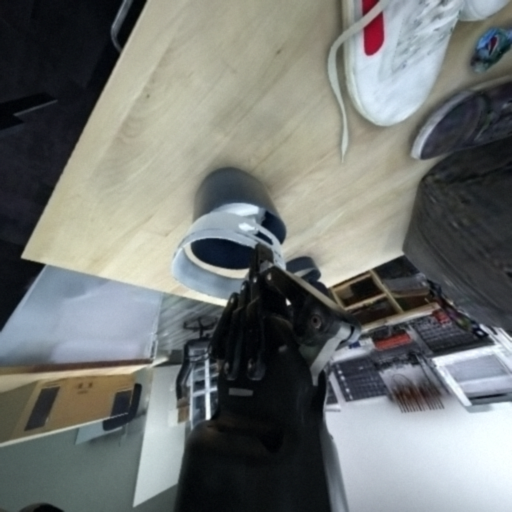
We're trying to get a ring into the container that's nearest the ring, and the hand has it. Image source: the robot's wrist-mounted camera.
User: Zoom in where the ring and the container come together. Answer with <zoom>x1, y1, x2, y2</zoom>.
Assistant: <zoom>140, 110, 380, 350</zoom>
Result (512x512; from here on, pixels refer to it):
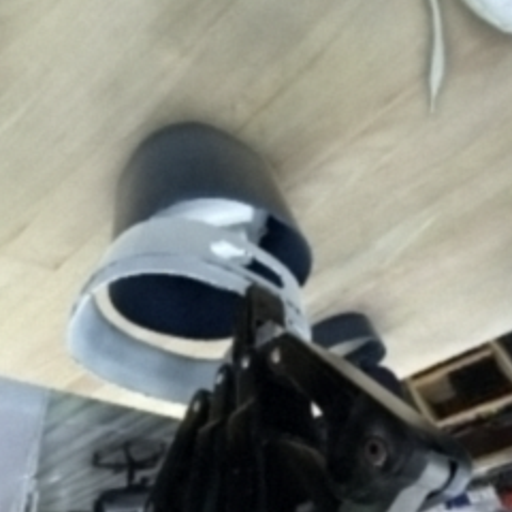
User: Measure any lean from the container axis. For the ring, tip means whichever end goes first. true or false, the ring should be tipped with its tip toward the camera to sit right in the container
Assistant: true
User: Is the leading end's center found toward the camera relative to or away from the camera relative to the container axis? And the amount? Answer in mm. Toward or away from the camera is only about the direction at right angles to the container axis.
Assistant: Unclear from this view: probably between 8.0 mm toward and 2.0 mm away. I'd look again from closer, or from another side.
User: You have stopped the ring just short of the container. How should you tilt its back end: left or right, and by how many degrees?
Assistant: Right, 13°
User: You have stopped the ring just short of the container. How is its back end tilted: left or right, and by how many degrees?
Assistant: Left, 13°
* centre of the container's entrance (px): (214, 284)
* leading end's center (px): (197, 304)
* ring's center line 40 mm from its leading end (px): (188, 356)
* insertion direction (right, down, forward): [-0.20, -0.78, 0.60]
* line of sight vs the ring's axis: 50°
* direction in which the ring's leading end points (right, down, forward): [0.03, -0.77, 0.64]
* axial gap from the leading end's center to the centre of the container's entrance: 18.7 mm
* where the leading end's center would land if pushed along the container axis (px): (194, 283)
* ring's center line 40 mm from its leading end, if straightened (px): (205, 356)
